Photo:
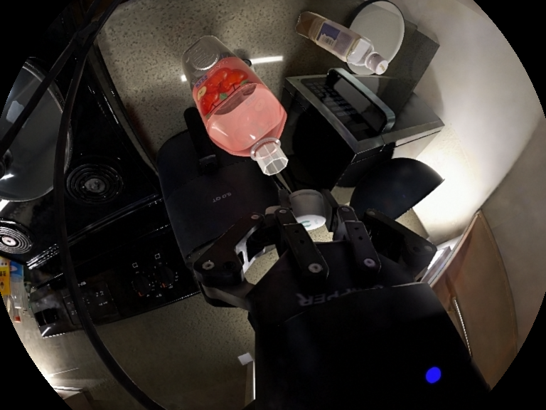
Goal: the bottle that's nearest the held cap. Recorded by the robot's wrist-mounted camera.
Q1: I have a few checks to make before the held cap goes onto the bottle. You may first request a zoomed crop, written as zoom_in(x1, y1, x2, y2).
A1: zoom_in(220, 100, 350, 230)
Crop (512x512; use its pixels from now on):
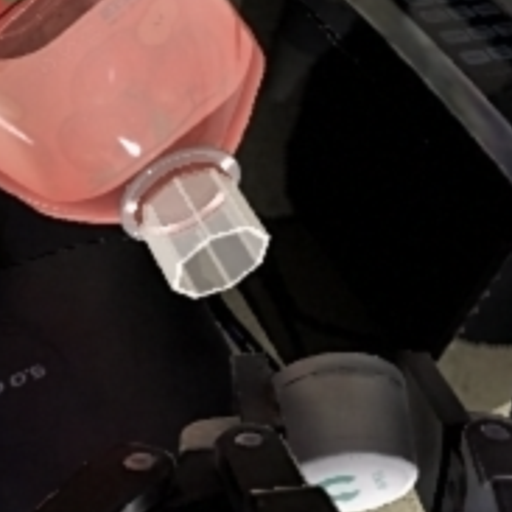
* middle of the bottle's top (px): [221, 263]
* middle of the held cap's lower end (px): [334, 391]
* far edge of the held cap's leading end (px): [345, 425]
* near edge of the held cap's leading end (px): [320, 352]
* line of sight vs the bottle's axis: 61 degrees
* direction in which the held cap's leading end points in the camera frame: [-0.04, -0.86, 0.51]
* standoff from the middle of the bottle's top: 41 mm
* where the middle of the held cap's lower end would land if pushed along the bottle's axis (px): [247, 250]
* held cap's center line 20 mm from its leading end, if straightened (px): [380, 469]
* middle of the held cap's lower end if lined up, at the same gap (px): [306, 406]
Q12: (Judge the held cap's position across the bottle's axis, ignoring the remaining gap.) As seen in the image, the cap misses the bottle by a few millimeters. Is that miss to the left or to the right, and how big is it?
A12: To the right, 7 mm
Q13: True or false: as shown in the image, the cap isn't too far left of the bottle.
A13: True
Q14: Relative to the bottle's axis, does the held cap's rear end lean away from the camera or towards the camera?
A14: towards
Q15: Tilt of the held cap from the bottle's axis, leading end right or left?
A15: right
